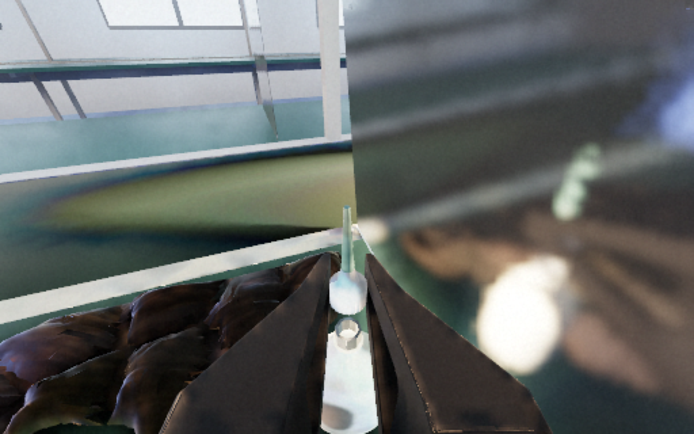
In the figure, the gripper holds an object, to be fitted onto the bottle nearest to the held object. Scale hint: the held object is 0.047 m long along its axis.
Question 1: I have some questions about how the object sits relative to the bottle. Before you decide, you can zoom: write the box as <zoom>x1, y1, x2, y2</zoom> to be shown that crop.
<zoom>270, 170, 450, 350</zoom>
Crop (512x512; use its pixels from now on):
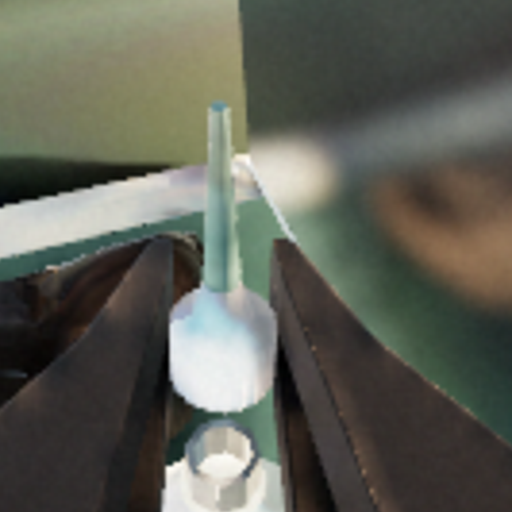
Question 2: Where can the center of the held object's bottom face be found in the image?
(223, 367)
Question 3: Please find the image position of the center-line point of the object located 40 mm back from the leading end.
(219, 152)
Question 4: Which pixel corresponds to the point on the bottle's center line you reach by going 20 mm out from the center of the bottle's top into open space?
(221, 370)
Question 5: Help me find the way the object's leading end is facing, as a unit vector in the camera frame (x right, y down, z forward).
[0.01, 0.83, 0.56]
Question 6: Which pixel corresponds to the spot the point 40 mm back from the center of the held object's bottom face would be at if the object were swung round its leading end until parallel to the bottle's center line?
(221, 152)
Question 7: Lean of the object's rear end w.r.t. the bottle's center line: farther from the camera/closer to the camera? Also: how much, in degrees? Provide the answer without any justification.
0°
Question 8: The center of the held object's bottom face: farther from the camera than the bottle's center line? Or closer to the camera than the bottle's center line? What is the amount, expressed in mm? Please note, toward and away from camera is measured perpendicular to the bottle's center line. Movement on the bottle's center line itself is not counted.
farther, 2.7 mm
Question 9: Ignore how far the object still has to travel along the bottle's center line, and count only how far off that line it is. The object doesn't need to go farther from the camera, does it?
No, it doesn't.
